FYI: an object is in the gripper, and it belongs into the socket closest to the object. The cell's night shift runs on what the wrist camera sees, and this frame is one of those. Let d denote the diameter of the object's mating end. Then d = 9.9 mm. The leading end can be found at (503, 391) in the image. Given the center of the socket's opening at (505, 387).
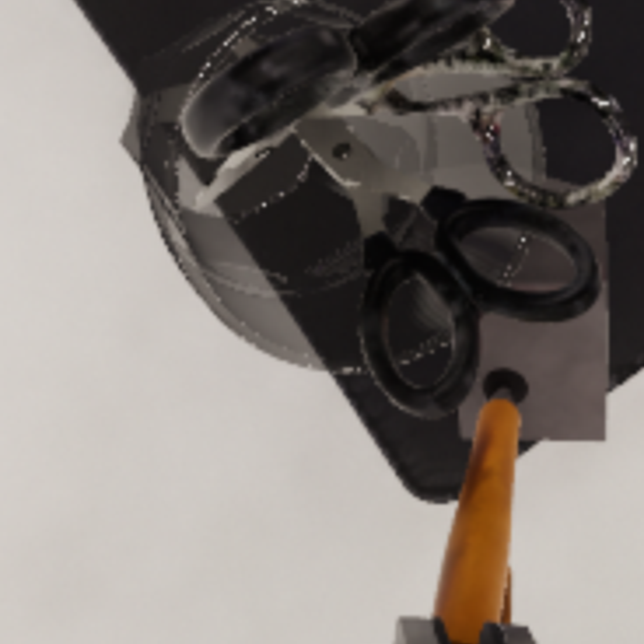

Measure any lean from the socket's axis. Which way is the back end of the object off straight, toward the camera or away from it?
Toward the camera, by 15°.
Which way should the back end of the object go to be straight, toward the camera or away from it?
Away from the camera, by 15°.
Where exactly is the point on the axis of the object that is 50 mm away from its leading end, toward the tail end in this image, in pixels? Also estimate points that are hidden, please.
(491, 476)
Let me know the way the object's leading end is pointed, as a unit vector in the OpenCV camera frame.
[0.26, -0.44, 0.86]
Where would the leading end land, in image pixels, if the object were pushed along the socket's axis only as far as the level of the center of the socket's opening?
(504, 386)
